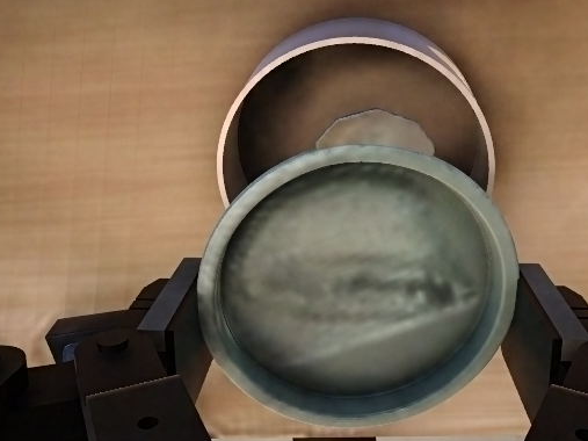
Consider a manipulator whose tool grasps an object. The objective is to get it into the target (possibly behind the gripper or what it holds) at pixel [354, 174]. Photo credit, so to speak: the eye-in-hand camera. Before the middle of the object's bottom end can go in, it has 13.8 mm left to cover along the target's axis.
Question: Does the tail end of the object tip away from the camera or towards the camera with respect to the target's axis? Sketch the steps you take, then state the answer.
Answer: If it were straight, the object would be seen about 32° from end-on
It's seen about 31° from end-on
Its tail end leans 32 - 31 = 1° towards the camera, so its leading end points away from the camera
Answer: towards

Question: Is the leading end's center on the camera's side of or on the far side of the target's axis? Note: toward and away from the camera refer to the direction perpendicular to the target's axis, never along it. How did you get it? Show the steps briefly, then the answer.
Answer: Leading end at [355, 277], target at [354, 174]
Gap along the axis ≈ 13.8 mm
Pushed straight in, it lands at [357, 246]
Its miss has a component of 70.9 px away from the camera
Scale that way ≈ 3.94 px/mm
Offset = 70.9 / 3.94 = 18.0 mm
Answer: far side

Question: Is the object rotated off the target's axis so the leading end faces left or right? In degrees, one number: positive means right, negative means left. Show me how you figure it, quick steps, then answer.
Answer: Leading end at [355, 277]
10 mm back along its center line: [361, 303]
If it were straight, that would be at [354, 304]
The difference has a component of 6.4 px right
At about 5.0 px/mm, that's 6.4 / 5.0 = 1.3 mm
Its tail end leans asin(1.3 / 10) = 7° that way, so its leading end points left
Answer: -7

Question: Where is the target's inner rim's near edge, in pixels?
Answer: [360, 41]

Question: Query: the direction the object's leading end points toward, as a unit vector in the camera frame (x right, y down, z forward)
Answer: [-0.07, -0.34, 0.94]

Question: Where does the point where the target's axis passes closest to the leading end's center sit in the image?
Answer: [352, 201]
